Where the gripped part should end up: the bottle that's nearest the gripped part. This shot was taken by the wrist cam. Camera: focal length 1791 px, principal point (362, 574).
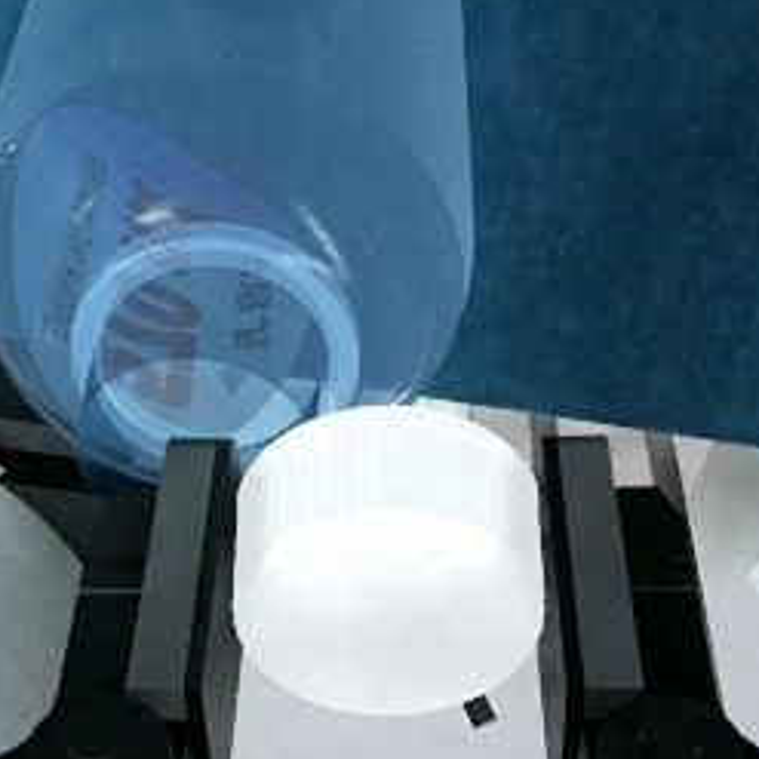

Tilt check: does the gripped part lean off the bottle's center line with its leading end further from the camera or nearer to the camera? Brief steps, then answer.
Leading end at (388, 516)
10 mm back along its center line: (388, 588)
If it were straight, that would be at (388, 582)
The difference has a component of 6.5 px further from the camera
At about 7.26 px/mm, that's 6.5 / 7.26 = 0.9 mm
Its rear end leans asin(0.9 / 10) = 5° that way, so its leading end points nearer to the camera
=> nearer
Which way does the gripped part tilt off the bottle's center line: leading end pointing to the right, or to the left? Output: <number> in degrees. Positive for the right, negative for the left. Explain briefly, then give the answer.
Leading end at (388, 516)
10 mm back along its center line: (388, 588)
If it were straight, that would be at (388, 582)
The difference has a component of 1.1 px to the right
At about 9.95 px/mm, that's 1.1 / 9.95 = 0.1 mm
Its rear end leans asin(0.1 / 10) = 1° that way, so its leading end points to the left
=> -1
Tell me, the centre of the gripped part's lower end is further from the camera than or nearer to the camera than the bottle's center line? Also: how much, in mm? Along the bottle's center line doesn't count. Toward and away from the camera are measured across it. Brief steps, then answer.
Leading end at (388, 516), bottle at (215, 364)
Gap along the axis ≈ 17.4 mm
Pushed straight on, it lands at (388, 413)
Its miss has a component of 39.0 px further from the camera
Scale that way ≈ 7.27 px/mm
Offset = 39.0 / 7.27 = 5.4 mm
=> further, 5.4 mm
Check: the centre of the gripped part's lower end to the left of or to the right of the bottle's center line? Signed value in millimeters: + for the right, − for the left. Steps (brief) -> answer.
Leading end at (388, 516), bottle at (215, 364)
Gap along the axis ≈ 17.4 mm
Pushed straight on, it lands at (388, 413)
Its miss has a component of 175.8 px to the right
Scale that way ≈ 9.08 px/mm
Offset = 175.8 / 9.08 = 19.4 mm
=> 19.4
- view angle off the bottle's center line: 37°
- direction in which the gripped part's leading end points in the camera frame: [0.01, -0.75, 0.67]
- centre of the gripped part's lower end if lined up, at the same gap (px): (203, 466)
